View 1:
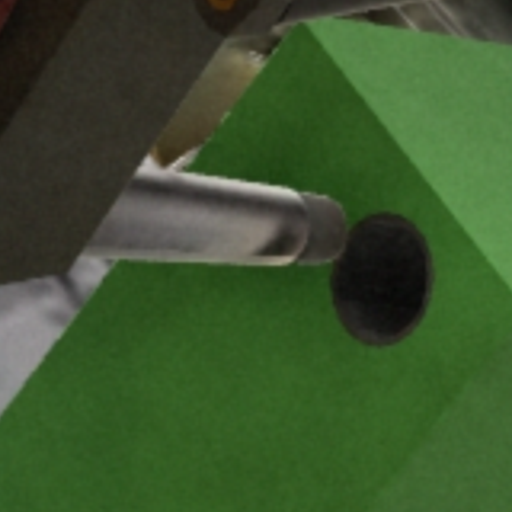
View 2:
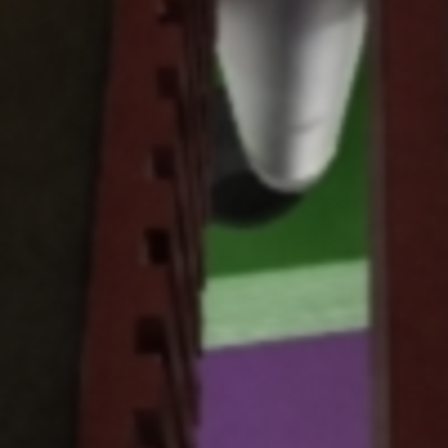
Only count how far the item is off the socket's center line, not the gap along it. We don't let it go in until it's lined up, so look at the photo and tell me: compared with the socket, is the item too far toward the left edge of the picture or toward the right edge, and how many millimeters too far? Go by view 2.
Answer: Toward the right edge, 4.7 mm
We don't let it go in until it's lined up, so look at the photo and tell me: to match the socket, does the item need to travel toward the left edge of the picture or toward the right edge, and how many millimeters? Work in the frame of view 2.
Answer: Toward the left edge, 4.7 mm
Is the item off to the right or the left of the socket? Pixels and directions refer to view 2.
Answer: It's off to the right.
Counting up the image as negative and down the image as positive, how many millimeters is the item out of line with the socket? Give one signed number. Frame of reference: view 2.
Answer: +1.6 mm
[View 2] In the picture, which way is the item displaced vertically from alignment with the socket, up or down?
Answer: Down
